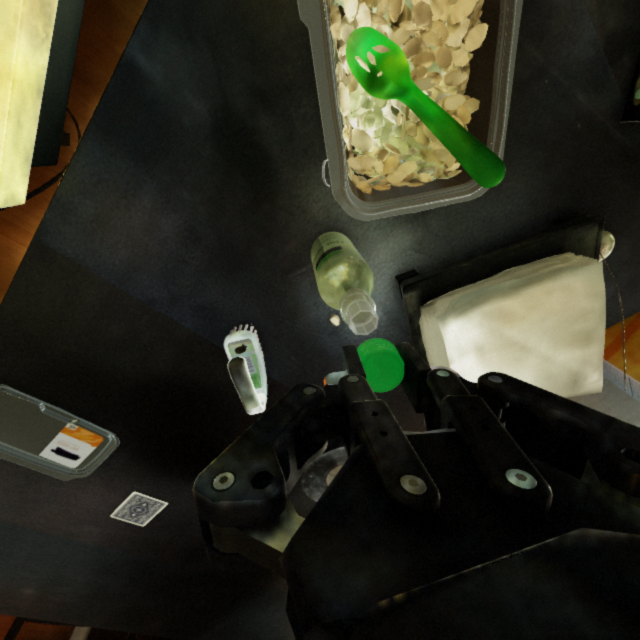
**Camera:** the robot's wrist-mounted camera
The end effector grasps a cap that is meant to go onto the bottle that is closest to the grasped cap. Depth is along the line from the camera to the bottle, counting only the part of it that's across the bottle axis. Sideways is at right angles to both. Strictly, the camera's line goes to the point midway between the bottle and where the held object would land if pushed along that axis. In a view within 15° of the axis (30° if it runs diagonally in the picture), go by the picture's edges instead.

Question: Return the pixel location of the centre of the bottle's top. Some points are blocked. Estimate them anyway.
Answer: (363, 322)
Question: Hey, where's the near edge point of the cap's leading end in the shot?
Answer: (366, 339)
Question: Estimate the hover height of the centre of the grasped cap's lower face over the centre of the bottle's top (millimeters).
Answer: 31.7 mm
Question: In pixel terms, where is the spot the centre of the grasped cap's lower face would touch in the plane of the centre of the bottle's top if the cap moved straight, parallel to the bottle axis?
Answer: (362, 329)
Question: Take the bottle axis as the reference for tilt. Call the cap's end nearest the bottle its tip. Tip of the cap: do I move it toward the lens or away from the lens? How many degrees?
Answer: Toward the lens, 12°
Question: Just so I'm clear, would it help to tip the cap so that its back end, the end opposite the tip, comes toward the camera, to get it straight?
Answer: No
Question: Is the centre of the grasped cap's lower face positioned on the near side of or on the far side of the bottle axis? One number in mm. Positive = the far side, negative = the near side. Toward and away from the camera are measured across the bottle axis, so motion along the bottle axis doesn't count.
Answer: 4.2
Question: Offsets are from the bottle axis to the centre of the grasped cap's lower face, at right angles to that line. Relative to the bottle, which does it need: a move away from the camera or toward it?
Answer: toward
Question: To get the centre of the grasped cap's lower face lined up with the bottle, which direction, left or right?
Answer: right
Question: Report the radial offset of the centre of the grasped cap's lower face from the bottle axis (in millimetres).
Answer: 4.8 mm
